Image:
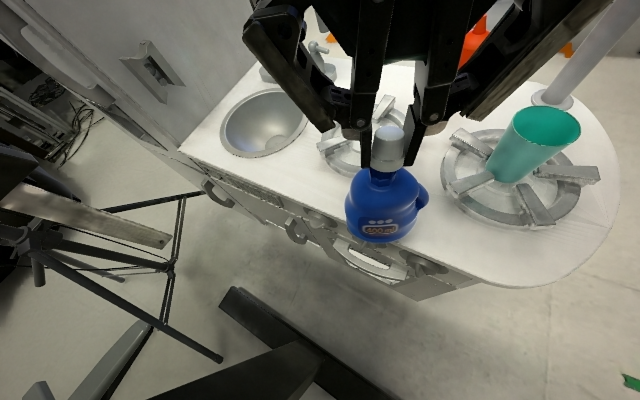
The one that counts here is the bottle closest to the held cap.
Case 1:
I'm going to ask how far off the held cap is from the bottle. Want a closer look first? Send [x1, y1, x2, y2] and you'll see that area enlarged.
[330, 100, 430, 200]
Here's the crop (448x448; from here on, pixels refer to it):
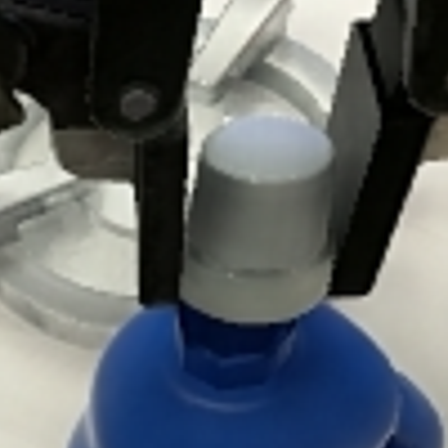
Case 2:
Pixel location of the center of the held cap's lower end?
[248, 276]
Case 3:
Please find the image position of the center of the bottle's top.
[234, 316]
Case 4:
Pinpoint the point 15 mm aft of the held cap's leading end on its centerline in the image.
[260, 197]
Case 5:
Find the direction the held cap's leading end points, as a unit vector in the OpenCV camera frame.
[0.09, 0.69, 0.72]
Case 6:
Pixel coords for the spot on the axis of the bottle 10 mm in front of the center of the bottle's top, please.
[237, 280]
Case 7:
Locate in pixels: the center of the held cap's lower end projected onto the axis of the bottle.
[236, 293]
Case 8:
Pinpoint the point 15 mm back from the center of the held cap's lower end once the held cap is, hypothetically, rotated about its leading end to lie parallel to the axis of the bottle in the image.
[254, 216]
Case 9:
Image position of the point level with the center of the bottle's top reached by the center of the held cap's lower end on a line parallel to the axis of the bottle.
[245, 300]
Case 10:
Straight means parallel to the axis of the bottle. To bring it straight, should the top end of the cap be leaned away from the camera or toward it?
Lean it 17 degrees toward the camera.
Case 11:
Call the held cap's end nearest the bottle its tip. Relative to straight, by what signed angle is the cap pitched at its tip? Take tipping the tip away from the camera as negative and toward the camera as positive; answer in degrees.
+17°
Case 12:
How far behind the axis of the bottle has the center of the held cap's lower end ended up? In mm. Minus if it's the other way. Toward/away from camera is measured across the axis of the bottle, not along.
3
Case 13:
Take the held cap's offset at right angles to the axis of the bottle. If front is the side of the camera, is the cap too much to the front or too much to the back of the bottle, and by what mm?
Too much to the back, 3 mm.
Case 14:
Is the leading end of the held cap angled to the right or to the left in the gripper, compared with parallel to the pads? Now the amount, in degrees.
Left, 2°
